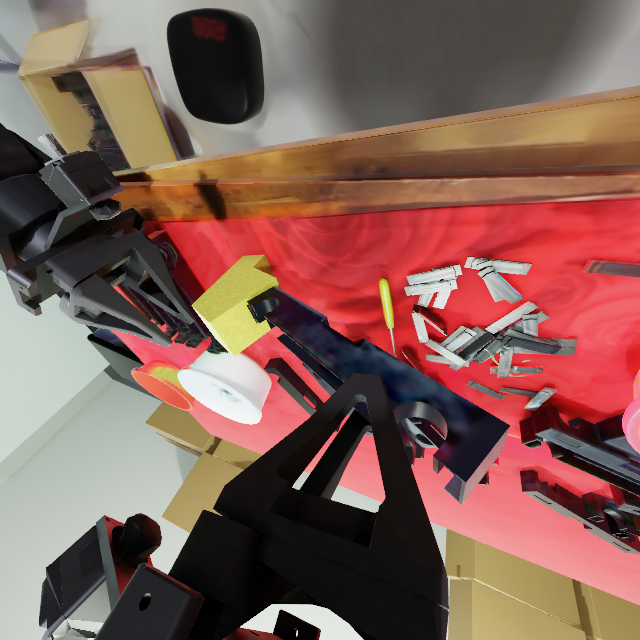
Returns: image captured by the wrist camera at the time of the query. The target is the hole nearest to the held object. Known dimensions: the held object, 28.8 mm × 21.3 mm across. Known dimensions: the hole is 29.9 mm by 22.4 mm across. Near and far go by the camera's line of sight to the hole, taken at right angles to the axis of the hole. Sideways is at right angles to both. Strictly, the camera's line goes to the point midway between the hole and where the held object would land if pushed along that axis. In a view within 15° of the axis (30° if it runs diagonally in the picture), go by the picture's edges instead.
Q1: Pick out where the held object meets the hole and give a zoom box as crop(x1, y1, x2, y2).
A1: crop(240, 250, 360, 370)
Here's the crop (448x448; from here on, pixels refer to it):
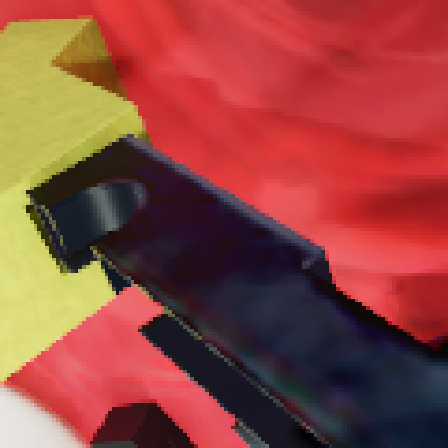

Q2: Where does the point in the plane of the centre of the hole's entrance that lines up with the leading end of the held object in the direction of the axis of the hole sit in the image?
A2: [89, 194]

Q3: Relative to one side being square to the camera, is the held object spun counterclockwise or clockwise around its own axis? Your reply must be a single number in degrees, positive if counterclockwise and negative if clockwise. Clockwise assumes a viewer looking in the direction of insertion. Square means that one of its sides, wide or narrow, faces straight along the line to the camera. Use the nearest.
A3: -25

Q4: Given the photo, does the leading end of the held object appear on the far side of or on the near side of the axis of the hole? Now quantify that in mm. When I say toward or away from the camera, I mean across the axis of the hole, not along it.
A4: 3 mm to the near side

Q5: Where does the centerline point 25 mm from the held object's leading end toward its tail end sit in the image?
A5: [143, 233]

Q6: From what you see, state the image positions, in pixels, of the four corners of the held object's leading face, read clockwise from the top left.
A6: [25, 192], [129, 132], [158, 203], [61, 262]

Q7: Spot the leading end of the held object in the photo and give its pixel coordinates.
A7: [95, 198]

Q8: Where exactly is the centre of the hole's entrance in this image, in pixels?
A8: [93, 208]

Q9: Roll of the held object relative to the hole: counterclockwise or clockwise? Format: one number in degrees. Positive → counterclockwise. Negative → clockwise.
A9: -2

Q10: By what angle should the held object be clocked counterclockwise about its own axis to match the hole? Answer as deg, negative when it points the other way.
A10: 2

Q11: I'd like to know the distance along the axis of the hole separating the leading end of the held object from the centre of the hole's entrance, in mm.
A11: 3

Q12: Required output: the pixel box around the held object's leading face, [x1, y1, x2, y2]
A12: [25, 132, 158, 262]

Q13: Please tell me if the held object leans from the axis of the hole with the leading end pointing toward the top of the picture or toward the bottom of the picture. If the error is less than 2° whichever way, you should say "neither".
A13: up

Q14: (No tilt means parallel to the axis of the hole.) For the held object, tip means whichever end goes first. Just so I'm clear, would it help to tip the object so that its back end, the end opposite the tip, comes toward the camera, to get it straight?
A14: No

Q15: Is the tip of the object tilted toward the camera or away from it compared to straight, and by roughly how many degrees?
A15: Away from the camera, 4°

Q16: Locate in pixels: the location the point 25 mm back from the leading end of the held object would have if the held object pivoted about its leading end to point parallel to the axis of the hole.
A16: [151, 232]
